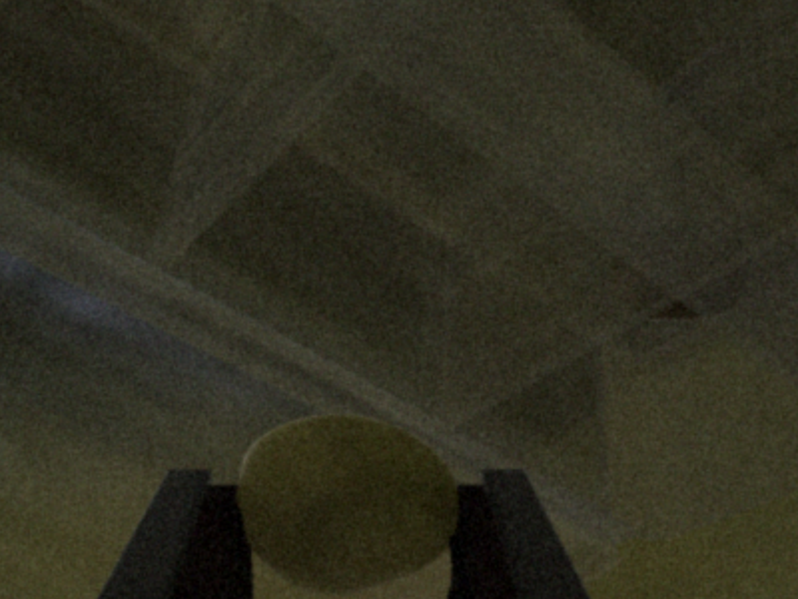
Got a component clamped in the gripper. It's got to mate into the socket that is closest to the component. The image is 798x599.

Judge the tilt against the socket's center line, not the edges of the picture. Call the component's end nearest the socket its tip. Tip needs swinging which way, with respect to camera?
Toward the camera.
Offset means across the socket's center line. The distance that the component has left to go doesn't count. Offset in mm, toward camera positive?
-2 mm
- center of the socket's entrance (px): (412, 285)
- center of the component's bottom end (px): (344, 479)
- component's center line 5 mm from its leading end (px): (341, 526)
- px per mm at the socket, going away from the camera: 7.8
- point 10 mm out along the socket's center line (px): (406, 378)
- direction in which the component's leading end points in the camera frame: [0.03, -0.65, 0.76]
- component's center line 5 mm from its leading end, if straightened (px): (339, 537)
